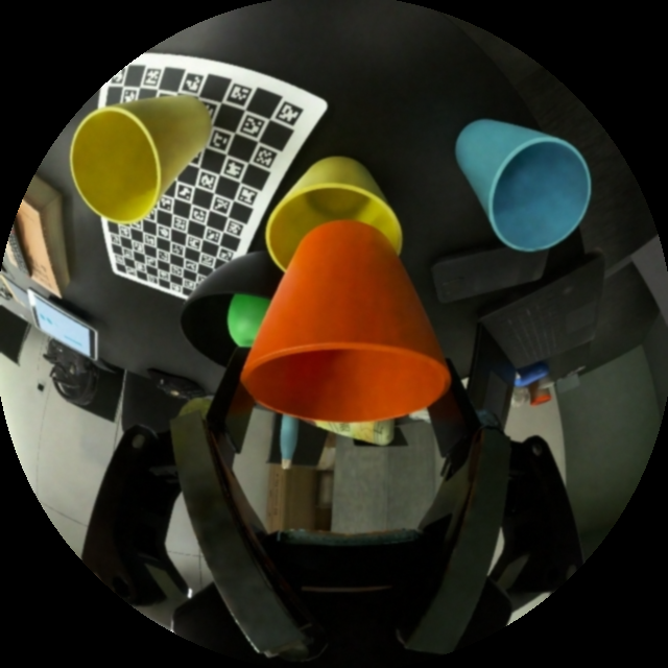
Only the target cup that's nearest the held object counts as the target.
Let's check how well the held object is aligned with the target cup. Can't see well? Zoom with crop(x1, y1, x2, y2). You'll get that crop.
crop(170, 160, 510, 500)
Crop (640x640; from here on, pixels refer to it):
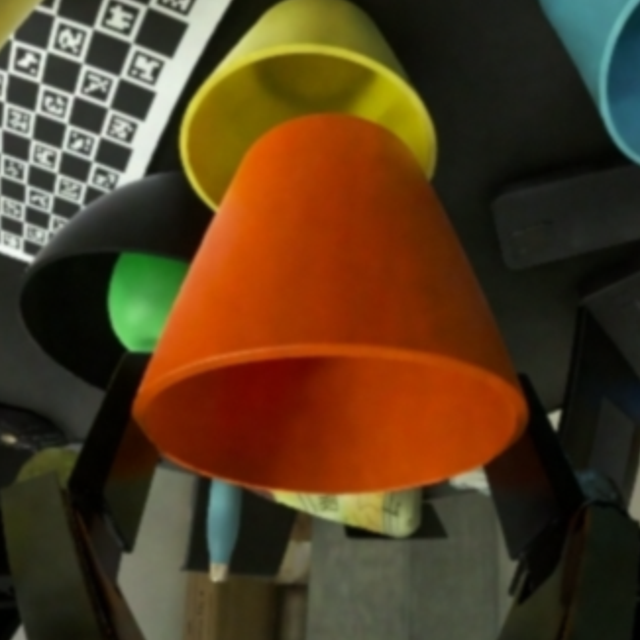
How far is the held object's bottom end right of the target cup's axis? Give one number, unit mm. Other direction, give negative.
8
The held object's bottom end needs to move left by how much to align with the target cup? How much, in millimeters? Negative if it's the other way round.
8
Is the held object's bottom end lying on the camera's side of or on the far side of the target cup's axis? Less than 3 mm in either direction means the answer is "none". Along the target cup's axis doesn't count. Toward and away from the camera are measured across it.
far side
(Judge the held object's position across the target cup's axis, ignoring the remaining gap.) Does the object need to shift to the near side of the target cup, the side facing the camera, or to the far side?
near
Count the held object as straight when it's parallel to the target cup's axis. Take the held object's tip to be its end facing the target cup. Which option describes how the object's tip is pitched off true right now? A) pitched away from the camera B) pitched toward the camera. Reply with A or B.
A
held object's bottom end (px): [330, 193]
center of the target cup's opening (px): [307, 162]
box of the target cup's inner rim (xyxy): [187, 53, 428, 240]
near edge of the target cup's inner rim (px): [309, 52]
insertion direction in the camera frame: [0.05, -0.87, 0.49]
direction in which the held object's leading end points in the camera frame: [0.03, -0.82, 0.57]
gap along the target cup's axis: 4 mm
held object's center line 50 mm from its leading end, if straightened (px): [326, 336]
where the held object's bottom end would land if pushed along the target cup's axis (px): [330, 184]
